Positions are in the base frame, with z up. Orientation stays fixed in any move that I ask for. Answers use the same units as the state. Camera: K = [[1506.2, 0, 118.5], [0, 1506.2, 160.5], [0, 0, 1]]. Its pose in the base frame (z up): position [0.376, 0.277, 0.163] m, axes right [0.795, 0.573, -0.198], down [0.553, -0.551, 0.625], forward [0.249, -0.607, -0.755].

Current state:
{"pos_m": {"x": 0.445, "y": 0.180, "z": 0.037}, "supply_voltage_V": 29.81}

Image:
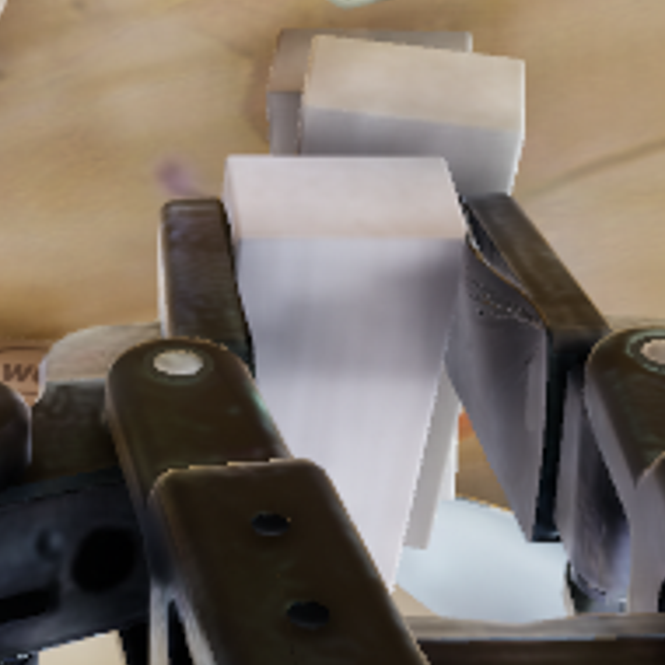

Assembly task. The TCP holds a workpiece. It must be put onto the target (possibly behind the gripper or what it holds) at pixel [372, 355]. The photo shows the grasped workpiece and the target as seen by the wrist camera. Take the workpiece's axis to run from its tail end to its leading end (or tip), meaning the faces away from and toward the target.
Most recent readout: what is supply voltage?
29.81 V
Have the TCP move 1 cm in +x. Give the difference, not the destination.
{"x": 0.010, "y": 0.000, "z": 0.000}
